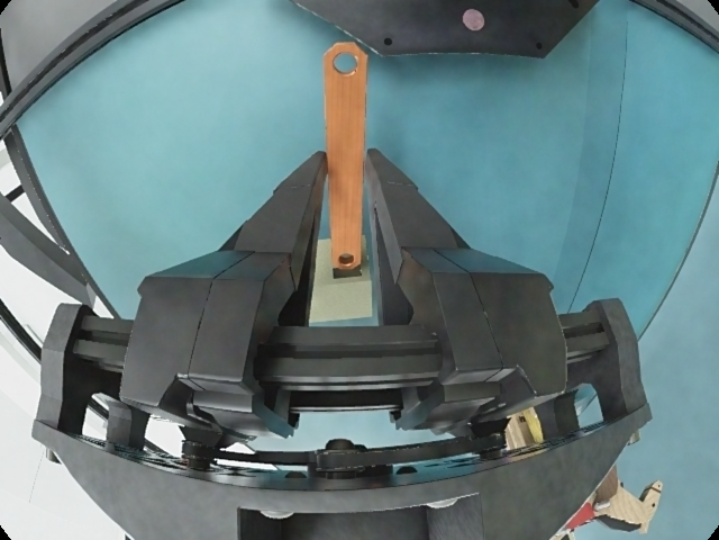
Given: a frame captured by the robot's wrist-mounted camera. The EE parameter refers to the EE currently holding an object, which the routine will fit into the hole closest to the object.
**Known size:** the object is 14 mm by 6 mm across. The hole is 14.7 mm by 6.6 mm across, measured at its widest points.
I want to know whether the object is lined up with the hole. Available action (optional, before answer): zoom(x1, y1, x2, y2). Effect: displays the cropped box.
zoom(300, 170, 420, 290)
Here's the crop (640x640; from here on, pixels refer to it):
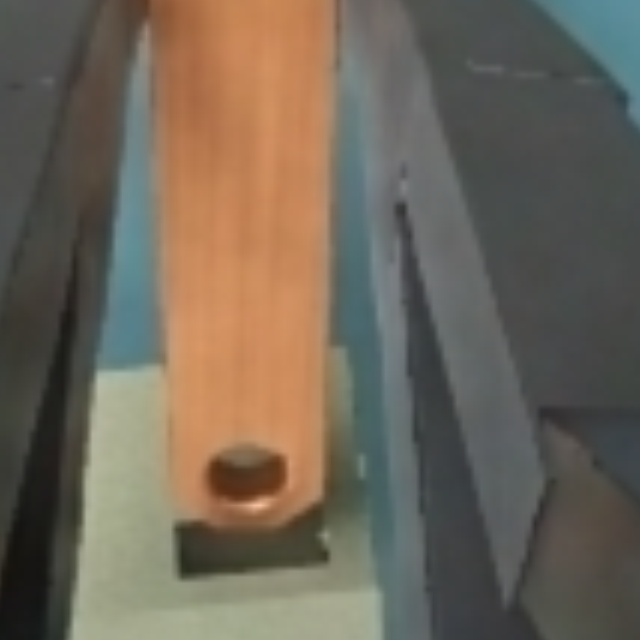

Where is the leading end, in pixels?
(247, 506)

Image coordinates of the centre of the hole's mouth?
(250, 543)

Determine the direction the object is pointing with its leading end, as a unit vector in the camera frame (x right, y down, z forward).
[-0.02, 0.67, 0.74]

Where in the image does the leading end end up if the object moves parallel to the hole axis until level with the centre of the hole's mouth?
(249, 520)

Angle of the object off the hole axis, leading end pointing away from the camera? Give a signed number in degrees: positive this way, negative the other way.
-8.5

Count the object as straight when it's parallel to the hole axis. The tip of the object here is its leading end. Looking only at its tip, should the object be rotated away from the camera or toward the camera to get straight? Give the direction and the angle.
Away from the camera, 8.5°

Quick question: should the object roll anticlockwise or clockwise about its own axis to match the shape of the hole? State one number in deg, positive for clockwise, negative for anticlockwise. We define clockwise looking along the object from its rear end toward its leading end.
-2.0

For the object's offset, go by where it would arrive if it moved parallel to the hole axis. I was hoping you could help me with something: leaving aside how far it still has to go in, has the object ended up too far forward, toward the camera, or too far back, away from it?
back

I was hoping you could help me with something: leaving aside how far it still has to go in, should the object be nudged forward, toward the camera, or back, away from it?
forward

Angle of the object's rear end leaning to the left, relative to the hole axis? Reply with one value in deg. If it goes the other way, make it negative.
-5.2
